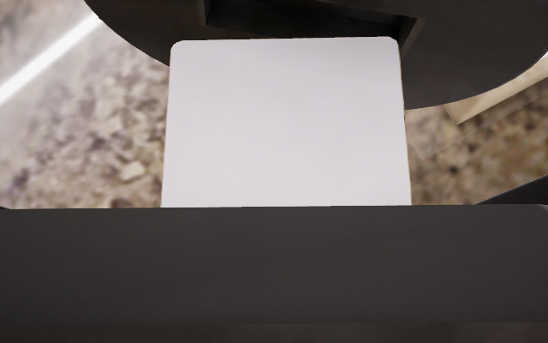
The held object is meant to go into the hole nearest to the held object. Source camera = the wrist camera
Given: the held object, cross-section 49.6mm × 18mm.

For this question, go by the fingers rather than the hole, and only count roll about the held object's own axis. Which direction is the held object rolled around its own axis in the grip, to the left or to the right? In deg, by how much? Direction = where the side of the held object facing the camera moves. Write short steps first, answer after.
Across its leading end, its midline runs from (179, 61) to (391, 57)
Square in the fingers, that would run from (179, 61) to (391, 58)
So it's rolled about 0°
Answer: 0 degrees

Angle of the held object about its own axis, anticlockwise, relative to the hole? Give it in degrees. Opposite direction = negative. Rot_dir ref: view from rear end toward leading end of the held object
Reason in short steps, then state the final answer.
Across its leading end, its midline runs from (179, 61) to (391, 57)
Matched to the hole, that would run from (178, 56) to (389, 62)
So it's rolled about 5° anticlockwise
Answer: 5

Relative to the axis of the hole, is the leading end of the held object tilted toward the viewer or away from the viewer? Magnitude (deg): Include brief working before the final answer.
If it were straight, the held object would be seen about 65° from end-on
It's seen about 59° from end-on
Its rear end leans 65 - 59 = 6° toward the viewer, so its leading end points away from the viewer
Answer: 6 degrees away

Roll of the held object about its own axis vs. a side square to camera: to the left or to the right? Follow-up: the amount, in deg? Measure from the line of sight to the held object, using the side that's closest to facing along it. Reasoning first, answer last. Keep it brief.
Across its leading end, its midline runs from (179, 61) to (391, 57)
Square to the camera, that would run from (179, 60) to (391, 58)
So it's rolled about 1° to the left
Answer: 1 degree left

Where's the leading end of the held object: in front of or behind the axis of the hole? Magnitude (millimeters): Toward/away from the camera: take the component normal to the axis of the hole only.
20.7 mm in front

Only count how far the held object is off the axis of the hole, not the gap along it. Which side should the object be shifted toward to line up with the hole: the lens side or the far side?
the far side

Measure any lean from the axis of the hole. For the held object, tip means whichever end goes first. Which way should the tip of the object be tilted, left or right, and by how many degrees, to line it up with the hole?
Right, 9 degrees

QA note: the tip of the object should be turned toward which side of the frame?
Right

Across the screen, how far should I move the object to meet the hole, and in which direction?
3.4 mm to the right

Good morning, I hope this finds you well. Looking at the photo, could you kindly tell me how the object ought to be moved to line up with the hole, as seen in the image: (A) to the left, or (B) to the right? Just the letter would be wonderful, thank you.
B

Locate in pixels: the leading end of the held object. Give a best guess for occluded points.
(284, 59)

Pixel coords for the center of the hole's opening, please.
(305, 22)

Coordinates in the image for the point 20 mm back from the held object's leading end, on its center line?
(285, 138)

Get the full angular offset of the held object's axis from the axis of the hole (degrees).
11
